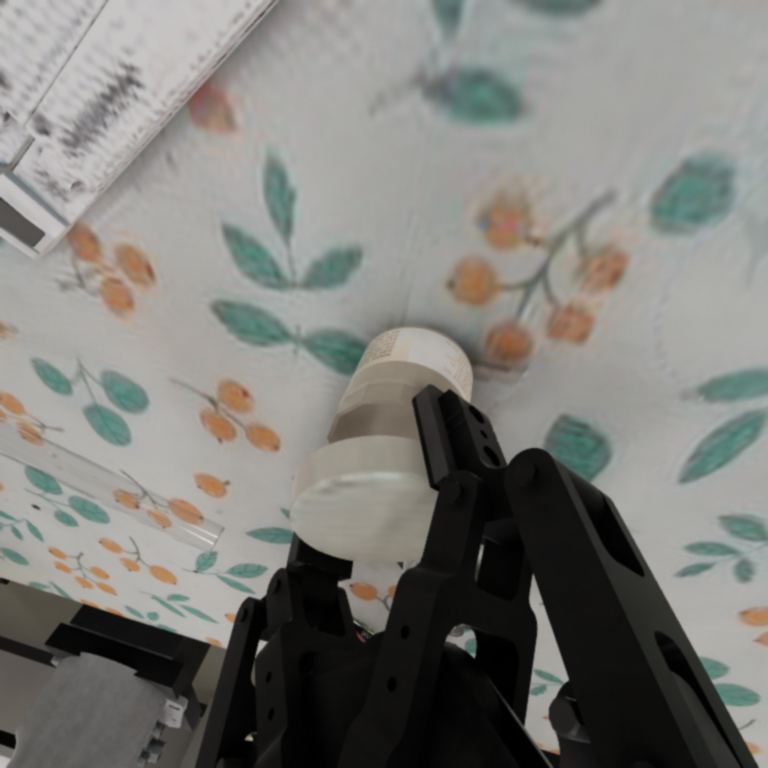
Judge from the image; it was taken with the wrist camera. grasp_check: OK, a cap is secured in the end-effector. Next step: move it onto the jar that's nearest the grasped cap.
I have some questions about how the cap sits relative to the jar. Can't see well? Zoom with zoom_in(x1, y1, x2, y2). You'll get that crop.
zoom_in(220, 330, 520, 630)
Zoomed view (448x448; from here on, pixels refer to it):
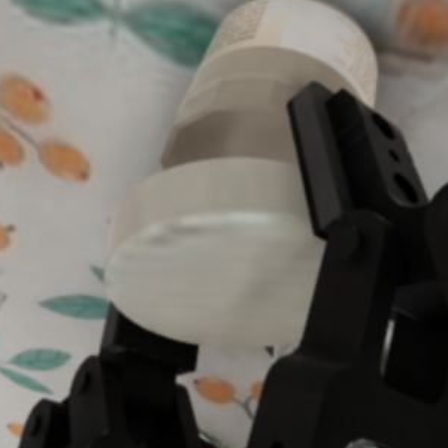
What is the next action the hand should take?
Swing the cap's tail end 14 deg left and 4 deg towards the camera, pivoting on its leading end. Move the cap 0.0019 m away from the camera. Then push it straight on.
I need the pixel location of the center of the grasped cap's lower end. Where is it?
(239, 236)
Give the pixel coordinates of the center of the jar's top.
(257, 182)
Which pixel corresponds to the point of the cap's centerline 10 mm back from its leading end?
(238, 279)
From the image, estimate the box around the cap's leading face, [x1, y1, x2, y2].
[110, 156, 367, 298]
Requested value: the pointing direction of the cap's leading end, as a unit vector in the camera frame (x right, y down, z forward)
[0.00, -0.70, 0.71]
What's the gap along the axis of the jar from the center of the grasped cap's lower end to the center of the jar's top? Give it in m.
0.0182 m
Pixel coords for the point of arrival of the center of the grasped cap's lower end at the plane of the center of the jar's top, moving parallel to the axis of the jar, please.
(257, 176)
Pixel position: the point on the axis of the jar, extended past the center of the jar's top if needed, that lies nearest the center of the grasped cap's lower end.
(240, 242)
